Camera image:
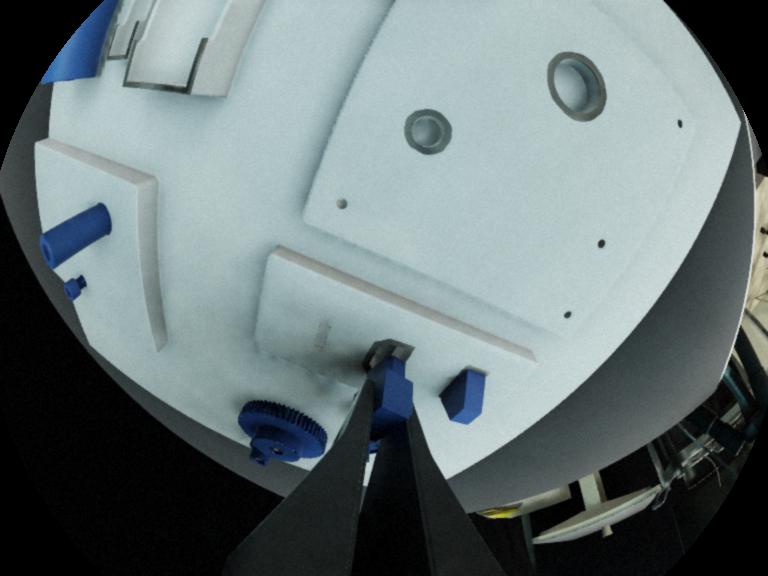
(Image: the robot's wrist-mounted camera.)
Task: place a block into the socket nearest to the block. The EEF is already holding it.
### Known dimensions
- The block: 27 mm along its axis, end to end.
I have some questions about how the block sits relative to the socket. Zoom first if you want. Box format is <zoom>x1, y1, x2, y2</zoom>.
<zoom>330, 330, 470, 470</zoom>
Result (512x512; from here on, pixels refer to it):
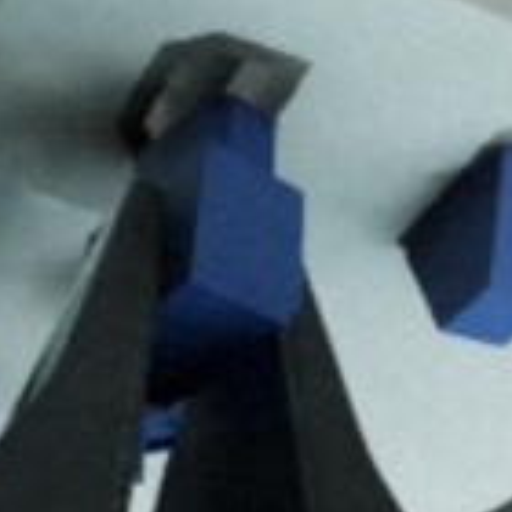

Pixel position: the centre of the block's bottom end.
(200, 142)

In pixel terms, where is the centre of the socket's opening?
(201, 110)

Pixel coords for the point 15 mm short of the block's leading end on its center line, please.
(187, 251)

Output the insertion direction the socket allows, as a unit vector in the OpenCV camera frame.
[0.09, -0.51, 0.85]

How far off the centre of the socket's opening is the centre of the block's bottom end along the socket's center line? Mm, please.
2.9 mm

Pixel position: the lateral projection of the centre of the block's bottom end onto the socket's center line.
(199, 130)

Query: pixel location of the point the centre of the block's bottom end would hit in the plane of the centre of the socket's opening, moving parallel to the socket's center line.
(203, 122)

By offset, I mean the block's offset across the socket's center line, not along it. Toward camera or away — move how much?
1.9 mm toward the camera.
